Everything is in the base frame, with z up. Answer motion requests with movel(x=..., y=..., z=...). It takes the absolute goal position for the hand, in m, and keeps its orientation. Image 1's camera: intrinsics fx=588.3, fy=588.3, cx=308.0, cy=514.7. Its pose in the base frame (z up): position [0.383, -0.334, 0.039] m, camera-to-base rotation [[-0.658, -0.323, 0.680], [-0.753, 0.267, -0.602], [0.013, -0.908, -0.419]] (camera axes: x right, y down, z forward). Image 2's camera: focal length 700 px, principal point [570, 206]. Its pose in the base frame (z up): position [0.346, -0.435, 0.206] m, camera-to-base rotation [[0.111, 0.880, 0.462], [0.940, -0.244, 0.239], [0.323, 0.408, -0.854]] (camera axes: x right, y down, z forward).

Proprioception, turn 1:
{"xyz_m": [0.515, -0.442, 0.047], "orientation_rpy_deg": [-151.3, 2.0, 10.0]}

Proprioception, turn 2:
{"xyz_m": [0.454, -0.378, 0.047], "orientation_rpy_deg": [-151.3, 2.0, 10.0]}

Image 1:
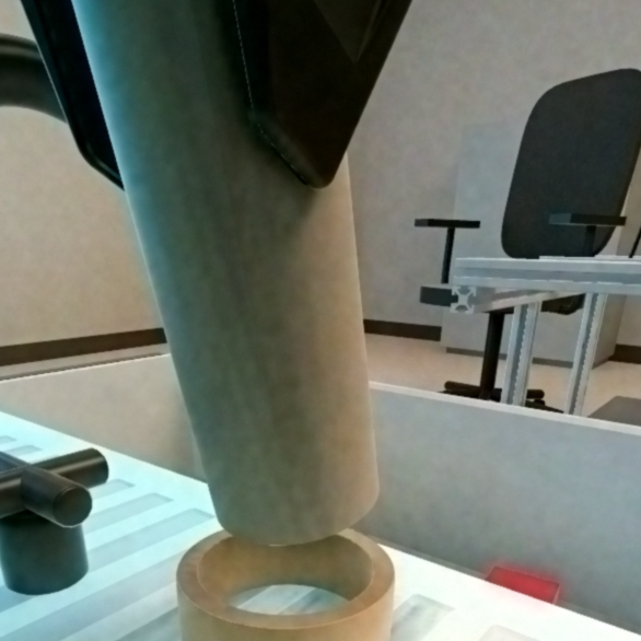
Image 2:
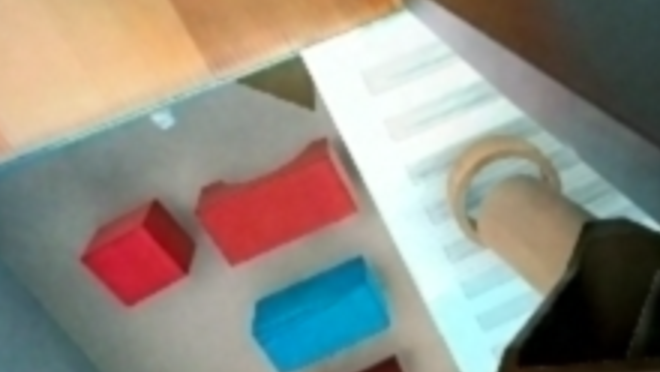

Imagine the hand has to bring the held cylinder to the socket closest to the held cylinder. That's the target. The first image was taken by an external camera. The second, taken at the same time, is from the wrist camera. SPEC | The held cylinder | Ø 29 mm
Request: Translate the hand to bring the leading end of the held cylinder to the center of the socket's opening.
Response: movel(x=0.455, y=-0.377, z=0.033)
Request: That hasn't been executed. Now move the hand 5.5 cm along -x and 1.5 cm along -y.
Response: movel(x=0.399, y=-0.393, z=0.047)
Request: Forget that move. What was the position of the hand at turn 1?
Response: [0.515, -0.442, 0.047]
